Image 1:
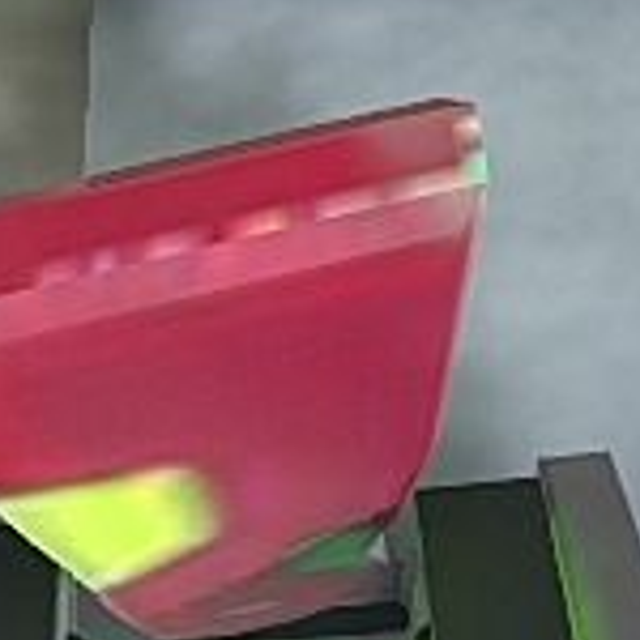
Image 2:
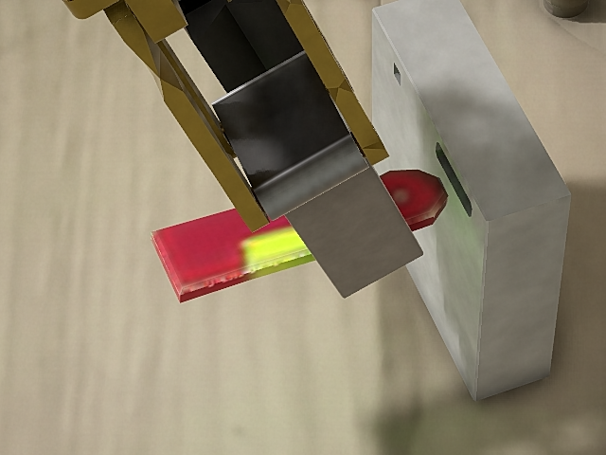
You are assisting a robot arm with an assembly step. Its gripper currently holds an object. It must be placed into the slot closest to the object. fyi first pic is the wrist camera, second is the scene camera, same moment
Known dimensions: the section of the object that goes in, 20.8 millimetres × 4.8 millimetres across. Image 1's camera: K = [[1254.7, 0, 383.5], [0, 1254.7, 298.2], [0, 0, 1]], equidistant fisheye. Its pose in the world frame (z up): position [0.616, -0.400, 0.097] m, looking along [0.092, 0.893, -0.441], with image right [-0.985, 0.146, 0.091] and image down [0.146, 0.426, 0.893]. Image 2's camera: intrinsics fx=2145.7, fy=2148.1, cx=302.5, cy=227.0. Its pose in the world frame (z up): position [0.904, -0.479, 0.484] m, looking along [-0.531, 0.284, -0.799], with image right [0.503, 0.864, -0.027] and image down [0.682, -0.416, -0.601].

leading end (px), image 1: [266, 601]
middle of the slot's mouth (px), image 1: [292, 604]
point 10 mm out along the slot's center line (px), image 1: [286, 577]
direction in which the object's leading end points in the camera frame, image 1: [-0.02, 0.39, 0.92]
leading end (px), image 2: [444, 188]
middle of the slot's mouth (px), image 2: [453, 179]
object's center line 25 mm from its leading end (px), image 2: [348, 216]
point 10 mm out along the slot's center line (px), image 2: [415, 191]
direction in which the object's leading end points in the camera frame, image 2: [0.93, -0.26, 0.24]
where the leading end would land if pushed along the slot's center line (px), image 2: [457, 184]
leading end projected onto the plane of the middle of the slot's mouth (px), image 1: [269, 609]

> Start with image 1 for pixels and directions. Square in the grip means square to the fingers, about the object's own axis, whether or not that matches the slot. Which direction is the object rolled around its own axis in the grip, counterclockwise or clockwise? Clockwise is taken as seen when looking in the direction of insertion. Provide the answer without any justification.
counterclockwise

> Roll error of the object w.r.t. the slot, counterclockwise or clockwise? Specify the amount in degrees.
11 deg counterclockwise

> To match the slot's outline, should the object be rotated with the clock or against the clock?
with

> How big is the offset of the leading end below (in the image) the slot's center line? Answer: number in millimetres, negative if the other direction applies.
0.5

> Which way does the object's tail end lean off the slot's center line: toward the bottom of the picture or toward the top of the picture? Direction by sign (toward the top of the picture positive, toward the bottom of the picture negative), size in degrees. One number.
-3
